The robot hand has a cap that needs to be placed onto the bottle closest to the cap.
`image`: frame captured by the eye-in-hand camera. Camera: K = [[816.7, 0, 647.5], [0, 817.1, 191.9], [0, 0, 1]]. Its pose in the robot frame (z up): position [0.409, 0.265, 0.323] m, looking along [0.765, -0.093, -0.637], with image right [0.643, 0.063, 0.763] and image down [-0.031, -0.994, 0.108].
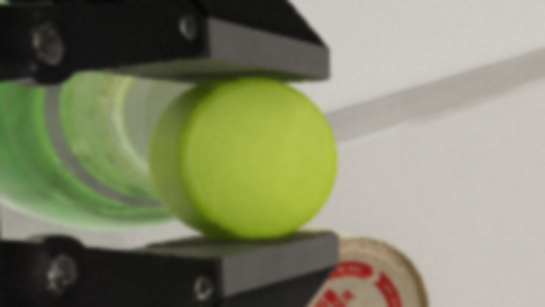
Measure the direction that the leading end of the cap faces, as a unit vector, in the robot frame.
[-0.03, -0.10, -0.99]
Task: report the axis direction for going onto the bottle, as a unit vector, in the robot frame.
[0.00, 0.00, -1.00]
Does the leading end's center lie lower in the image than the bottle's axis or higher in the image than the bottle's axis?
lower
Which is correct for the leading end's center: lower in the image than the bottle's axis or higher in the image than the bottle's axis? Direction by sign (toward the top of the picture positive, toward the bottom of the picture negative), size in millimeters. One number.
-7.3
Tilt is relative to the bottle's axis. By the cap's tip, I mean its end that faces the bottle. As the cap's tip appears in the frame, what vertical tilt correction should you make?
Tip tilted up
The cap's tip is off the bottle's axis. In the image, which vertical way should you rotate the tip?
Up
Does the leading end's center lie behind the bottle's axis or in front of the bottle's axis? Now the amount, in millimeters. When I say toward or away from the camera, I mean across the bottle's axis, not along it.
0.6 mm in front
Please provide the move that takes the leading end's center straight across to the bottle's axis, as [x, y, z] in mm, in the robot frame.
[1.6, 7.2, 0.0]
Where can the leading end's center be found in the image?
(234, 159)
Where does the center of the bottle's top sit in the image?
(215, 118)
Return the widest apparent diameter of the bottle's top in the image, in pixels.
136
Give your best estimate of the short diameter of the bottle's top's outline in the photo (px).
128
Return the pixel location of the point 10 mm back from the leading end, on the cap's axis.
(260, 158)
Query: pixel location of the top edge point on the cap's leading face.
(243, 81)
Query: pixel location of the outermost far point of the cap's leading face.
(308, 169)
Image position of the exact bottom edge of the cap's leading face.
(225, 238)
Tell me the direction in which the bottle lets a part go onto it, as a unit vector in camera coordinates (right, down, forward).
[-0.76, -0.11, 0.64]
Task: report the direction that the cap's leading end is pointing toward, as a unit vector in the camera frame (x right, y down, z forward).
[-0.79, -0.01, 0.62]
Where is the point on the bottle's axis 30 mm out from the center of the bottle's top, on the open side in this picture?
(287, 127)
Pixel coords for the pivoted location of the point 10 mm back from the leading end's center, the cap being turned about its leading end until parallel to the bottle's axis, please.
(258, 164)
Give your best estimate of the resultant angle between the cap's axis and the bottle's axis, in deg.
6
